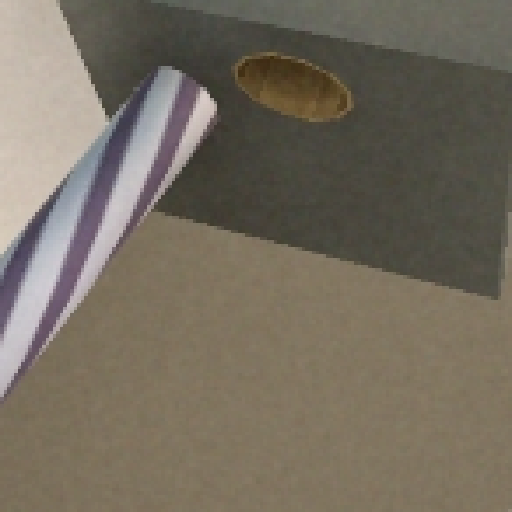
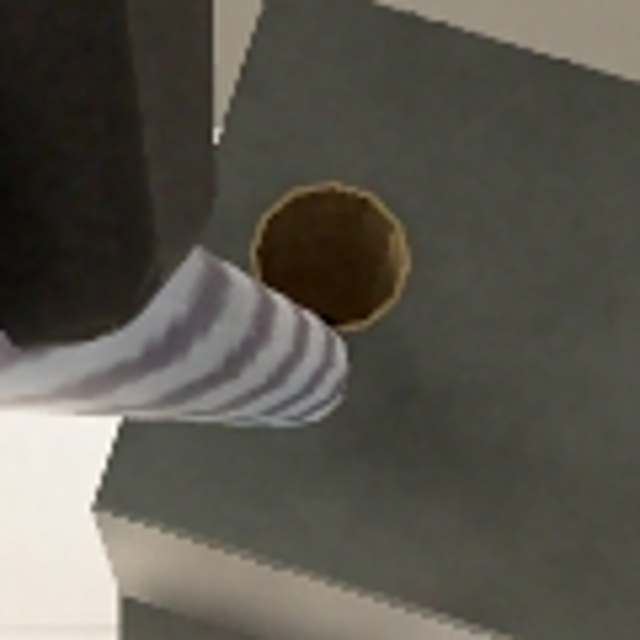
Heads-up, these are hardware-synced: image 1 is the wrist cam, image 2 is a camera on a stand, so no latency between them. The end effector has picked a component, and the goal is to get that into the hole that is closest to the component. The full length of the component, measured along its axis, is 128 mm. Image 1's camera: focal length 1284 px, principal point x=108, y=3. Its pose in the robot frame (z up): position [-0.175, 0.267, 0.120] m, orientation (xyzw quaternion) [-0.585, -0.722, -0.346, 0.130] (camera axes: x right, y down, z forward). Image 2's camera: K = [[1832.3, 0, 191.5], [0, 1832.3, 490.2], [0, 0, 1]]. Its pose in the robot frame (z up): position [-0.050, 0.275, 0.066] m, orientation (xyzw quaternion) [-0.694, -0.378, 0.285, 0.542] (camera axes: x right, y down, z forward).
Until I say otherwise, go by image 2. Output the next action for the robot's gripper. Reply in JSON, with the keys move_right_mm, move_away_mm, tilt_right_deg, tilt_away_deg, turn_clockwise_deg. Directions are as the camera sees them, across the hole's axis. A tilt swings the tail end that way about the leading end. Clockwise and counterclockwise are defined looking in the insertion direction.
{"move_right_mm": 0.8, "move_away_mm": 8.9, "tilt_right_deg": 7, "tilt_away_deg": 14, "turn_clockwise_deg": 0}
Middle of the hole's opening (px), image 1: x=292, y=88
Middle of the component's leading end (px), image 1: x=185, y=94
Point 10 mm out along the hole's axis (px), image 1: x=258, y=188
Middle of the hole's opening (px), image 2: x=329, y=257
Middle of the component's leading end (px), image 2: x=293, y=369
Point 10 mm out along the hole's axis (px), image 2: x=341, y=209
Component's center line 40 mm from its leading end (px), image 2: x=180, y=335
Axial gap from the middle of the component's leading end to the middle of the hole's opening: 3 mm
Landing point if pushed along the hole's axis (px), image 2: x=290, y=379
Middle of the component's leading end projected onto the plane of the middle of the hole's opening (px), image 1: x=195, y=67
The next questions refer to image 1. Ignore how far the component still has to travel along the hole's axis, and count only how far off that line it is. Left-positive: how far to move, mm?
-9 mm
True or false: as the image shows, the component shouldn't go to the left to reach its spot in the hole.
True
